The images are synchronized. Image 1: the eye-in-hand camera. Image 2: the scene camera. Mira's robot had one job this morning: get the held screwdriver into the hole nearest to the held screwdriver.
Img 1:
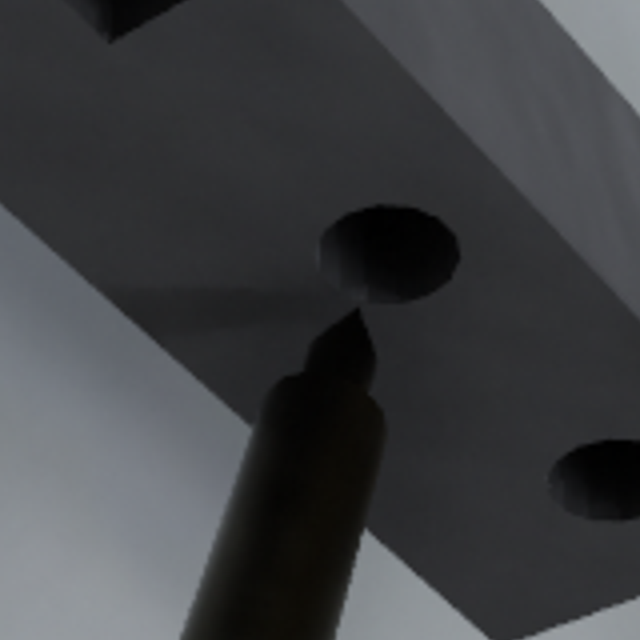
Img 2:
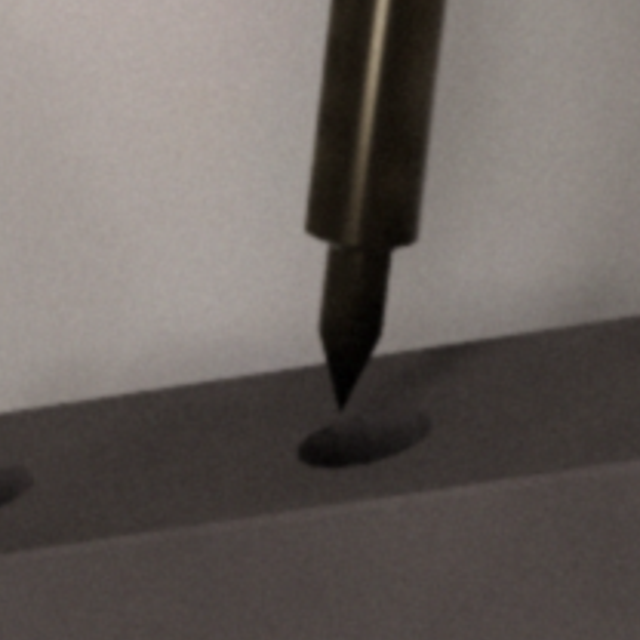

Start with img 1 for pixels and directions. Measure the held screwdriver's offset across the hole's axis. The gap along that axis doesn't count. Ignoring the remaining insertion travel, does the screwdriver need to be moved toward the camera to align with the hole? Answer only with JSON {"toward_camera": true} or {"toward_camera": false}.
{"toward_camera": true}
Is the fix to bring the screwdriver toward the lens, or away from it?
Toward the lens, 5 mm.
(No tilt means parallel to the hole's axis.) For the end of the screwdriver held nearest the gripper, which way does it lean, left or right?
left
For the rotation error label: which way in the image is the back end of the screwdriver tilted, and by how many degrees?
Left, 10.3°
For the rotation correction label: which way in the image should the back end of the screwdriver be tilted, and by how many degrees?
Right, 10.3°
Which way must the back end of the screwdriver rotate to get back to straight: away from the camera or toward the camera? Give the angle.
Away from the camera, 13.5°
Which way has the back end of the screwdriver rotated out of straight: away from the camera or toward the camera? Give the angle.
Toward the camera, 13.5°
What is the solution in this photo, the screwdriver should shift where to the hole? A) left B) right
B
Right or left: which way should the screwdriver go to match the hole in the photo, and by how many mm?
Right, 2 mm
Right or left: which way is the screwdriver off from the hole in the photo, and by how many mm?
Left, 2 mm
